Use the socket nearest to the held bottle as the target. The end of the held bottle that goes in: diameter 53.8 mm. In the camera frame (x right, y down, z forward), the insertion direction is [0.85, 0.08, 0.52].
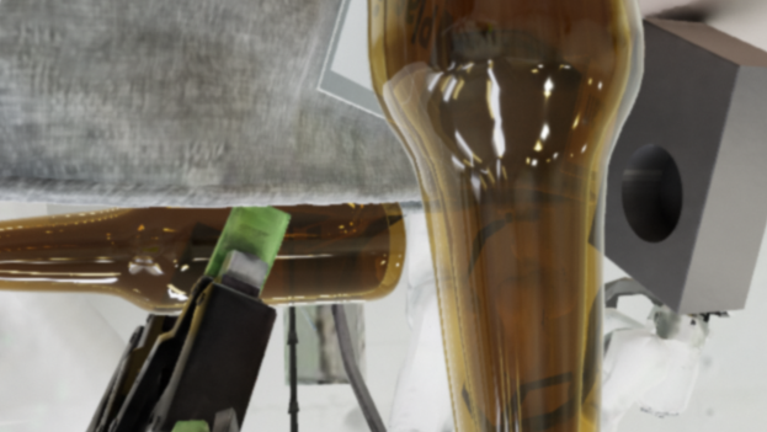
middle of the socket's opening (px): (651, 193)
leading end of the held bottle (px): (386, 242)
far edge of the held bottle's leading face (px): (365, 241)
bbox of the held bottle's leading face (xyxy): [365, 189, 409, 296]
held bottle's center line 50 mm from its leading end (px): (282, 245)
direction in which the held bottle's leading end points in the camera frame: [0.86, 0.08, 0.51]
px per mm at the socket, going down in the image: 1.8
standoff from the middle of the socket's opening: 175 mm
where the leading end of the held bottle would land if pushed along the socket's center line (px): (678, 230)
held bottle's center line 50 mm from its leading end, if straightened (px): (283, 246)
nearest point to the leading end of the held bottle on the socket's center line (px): (366, 197)
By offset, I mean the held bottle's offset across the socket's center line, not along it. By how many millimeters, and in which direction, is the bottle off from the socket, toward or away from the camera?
22 mm toward the camera
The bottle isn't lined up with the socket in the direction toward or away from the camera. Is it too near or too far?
Too near
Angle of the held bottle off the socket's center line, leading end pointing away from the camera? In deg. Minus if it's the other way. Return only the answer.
-1
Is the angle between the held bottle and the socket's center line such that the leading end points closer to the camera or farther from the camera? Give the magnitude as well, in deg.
closer, 1°
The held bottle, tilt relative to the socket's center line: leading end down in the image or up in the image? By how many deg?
0°
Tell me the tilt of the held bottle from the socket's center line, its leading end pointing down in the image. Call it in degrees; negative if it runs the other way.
0
